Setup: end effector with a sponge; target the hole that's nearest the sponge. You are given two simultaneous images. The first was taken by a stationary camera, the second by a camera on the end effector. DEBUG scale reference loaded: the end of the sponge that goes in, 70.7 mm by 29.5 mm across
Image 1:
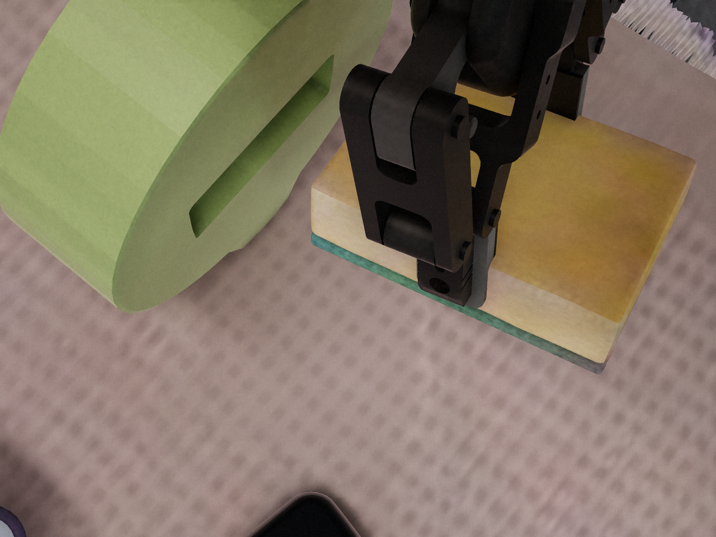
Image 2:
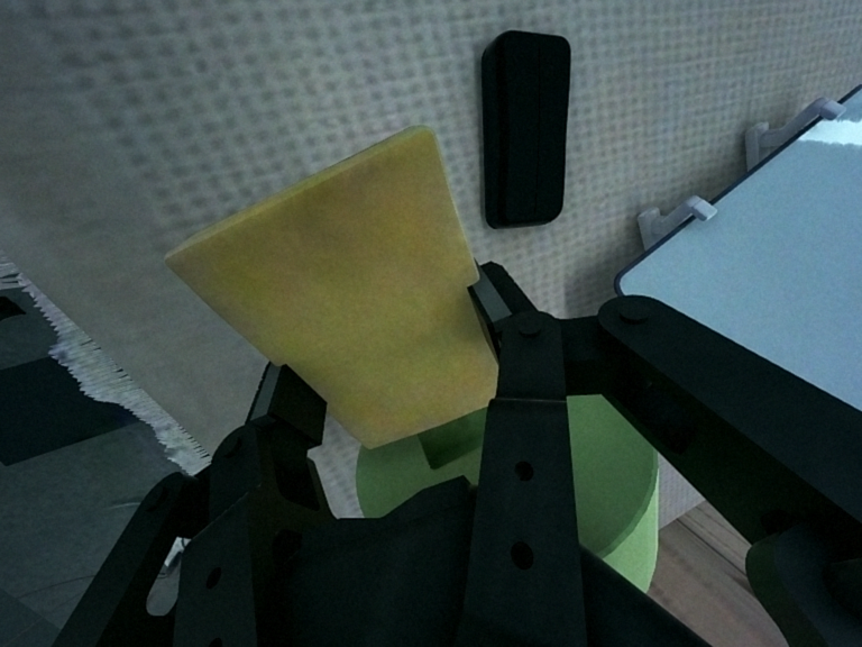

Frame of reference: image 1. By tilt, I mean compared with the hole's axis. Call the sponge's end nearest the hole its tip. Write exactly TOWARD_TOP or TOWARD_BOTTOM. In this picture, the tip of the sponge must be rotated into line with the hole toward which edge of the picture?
TOWARD_TOP
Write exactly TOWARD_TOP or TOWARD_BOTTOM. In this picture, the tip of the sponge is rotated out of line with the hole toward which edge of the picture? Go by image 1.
TOWARD_BOTTOM
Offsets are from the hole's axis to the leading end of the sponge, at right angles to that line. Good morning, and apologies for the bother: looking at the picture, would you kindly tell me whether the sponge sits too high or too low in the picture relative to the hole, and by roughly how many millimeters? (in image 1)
Too high, by 20 mm
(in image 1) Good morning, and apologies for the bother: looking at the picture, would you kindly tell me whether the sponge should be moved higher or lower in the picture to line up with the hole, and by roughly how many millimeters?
Lower, by 20 mm
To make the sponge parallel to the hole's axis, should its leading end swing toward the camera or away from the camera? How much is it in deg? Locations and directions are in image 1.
Toward, 10°
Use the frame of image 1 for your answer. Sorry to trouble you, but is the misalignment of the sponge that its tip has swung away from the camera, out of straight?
Yes
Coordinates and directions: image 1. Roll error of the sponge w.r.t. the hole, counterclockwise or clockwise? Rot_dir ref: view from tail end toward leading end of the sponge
Clockwise
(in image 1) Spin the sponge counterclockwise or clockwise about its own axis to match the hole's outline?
Counterclockwise
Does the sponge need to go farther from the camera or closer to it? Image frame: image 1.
Closer to the camera, by 6 mm.
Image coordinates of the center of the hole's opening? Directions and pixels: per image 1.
(264, 146)
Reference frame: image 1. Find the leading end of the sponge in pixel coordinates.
(361, 144)
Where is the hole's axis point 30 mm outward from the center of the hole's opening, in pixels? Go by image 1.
(334, 202)
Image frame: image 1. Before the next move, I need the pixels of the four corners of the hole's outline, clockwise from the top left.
(334, 50), (329, 91), (195, 239), (187, 211)
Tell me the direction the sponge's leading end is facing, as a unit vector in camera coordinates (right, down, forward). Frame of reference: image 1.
[-0.87, -0.40, 0.28]
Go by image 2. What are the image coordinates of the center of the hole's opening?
(484, 418)
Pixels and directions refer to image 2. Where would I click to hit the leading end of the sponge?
(435, 400)
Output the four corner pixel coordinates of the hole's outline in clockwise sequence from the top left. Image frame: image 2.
(414, 430), (524, 377), (561, 404), (431, 472)
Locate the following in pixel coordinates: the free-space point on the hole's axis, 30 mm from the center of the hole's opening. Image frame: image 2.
(470, 370)
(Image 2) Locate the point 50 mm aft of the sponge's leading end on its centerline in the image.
(387, 323)
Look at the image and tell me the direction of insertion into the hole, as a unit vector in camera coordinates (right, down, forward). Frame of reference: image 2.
[0.29, 0.89, 0.35]
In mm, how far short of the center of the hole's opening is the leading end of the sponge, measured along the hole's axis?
24 mm
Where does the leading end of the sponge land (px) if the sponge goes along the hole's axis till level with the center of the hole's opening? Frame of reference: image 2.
(449, 438)
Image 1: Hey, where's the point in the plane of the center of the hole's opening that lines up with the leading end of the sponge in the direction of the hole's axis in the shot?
(304, 100)
